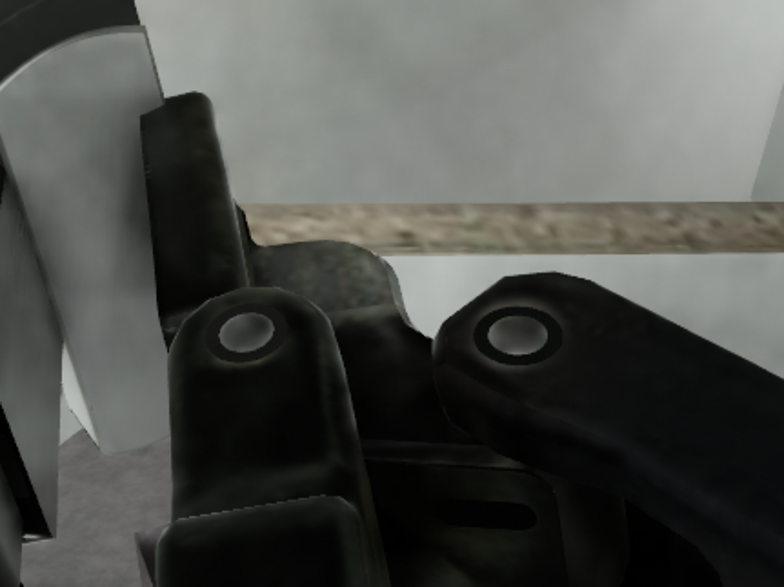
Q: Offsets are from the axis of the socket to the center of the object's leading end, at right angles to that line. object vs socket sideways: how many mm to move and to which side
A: 1.6 mm, right
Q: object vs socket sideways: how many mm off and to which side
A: 1.6 mm, left
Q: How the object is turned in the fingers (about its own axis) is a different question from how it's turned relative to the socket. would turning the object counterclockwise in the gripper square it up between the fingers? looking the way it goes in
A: no
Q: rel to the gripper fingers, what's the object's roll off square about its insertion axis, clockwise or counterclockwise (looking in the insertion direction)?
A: counterclockwise
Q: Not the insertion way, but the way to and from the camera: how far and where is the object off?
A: 2.0 mm too close to the camera
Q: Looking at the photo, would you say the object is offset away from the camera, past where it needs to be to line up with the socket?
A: No
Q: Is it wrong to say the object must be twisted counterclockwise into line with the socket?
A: Yes
